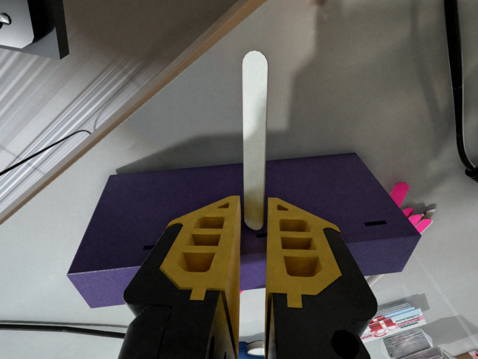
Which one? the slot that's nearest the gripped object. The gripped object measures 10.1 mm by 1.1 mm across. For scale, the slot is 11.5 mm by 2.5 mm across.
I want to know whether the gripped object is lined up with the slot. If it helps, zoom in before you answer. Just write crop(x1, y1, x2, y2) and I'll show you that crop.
crop(200, 160, 300, 260)
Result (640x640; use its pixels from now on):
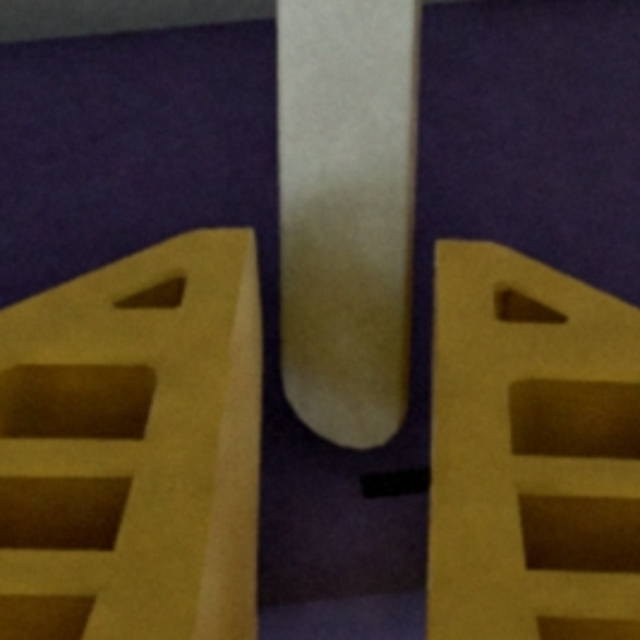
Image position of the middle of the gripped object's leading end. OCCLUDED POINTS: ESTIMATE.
(343, 440)
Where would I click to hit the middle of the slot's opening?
(433, 479)
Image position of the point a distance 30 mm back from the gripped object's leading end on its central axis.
(346, 106)
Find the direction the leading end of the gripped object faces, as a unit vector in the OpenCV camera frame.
[0.02, 0.86, 0.51]
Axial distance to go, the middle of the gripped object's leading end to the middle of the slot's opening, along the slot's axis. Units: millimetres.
4 mm
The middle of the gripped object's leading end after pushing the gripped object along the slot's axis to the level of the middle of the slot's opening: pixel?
(343, 474)
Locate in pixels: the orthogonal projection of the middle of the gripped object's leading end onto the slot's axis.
(434, 445)
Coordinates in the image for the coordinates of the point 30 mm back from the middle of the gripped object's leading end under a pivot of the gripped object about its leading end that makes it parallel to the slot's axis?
(340, 140)
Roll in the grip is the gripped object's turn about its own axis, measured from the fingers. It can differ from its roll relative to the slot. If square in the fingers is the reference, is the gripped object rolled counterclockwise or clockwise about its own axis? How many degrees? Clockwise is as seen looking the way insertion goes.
clockwise, 24 degrees
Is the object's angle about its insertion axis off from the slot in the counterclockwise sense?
No.
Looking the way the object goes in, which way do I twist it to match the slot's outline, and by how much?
Counterclockwise, 34°
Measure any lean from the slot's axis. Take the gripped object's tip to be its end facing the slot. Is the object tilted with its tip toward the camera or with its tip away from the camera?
It's tilted 8° with its tip toward the camera.
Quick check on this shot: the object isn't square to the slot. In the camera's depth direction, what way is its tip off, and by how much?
Toward the camera, 8°
